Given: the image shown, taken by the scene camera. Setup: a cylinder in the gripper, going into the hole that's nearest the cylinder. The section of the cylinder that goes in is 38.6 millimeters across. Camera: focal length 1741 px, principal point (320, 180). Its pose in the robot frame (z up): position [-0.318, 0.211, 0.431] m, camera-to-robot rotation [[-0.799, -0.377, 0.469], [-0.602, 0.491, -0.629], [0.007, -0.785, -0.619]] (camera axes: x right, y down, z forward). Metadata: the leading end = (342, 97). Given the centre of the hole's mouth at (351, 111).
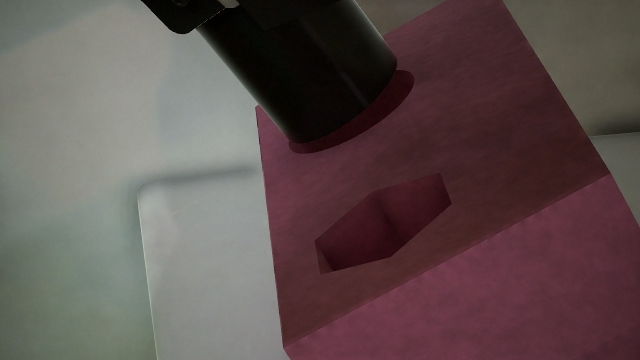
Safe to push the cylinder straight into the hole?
Not yet. Tilt the cylinder's rear end 7° right, pivoting on its leading end. Shift the cylinder 0.5 mm towards the camera. Then push it straight in.

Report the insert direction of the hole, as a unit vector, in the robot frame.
[-0.52, -0.12, -0.84]

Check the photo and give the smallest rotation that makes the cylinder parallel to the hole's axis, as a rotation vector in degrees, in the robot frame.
[6, -4, -3]

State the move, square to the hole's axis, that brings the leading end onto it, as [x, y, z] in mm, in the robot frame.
[-0.5, 0.2, 0.3]
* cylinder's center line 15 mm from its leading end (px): (310, 57)
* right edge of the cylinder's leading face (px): (396, 56)
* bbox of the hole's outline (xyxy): [288, 70, 414, 153]
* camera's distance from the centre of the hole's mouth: 48.4 cm
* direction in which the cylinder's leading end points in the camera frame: [0.59, 0.72, 0.37]
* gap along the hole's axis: 4.6 mm
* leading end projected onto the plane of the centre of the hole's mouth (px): (349, 111)
